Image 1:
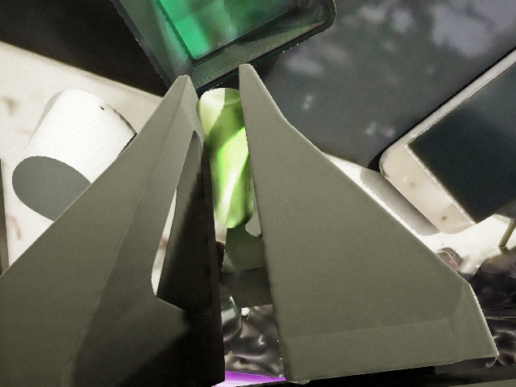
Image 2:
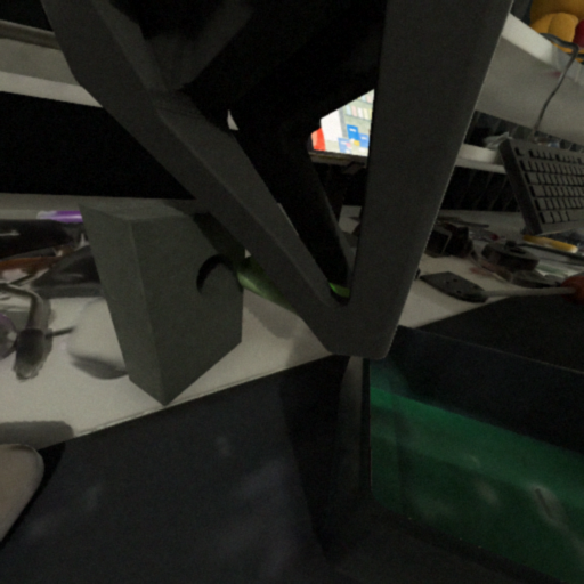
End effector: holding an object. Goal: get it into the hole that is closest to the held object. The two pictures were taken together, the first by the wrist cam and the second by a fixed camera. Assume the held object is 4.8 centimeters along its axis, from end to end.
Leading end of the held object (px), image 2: [248, 269]
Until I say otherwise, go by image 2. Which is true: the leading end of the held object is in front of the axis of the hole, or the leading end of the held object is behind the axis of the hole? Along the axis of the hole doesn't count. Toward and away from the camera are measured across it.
Behind
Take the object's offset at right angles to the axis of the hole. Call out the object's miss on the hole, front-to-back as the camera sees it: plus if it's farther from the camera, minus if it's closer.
+9 mm
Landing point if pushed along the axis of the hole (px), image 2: [238, 265]
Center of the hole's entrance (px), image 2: [216, 276]
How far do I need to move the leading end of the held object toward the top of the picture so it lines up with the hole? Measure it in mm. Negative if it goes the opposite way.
-7
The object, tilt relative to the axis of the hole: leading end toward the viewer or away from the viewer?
Away
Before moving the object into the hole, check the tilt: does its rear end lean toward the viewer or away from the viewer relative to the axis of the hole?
Toward
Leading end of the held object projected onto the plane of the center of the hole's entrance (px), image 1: [237, 229]
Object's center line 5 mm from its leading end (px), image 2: [257, 273]
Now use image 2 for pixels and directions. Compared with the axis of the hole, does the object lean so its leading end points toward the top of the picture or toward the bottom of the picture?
Up
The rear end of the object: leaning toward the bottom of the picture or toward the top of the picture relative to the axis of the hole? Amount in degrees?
Down, 4°
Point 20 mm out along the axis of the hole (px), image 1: [253, 179]
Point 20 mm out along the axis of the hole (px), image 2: [264, 295]
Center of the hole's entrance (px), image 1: [267, 222]
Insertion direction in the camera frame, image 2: [-0.88, -0.33, 0.35]
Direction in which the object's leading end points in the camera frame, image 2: [-0.75, -0.35, 0.56]
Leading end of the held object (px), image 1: [233, 219]
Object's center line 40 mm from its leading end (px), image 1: [225, 120]
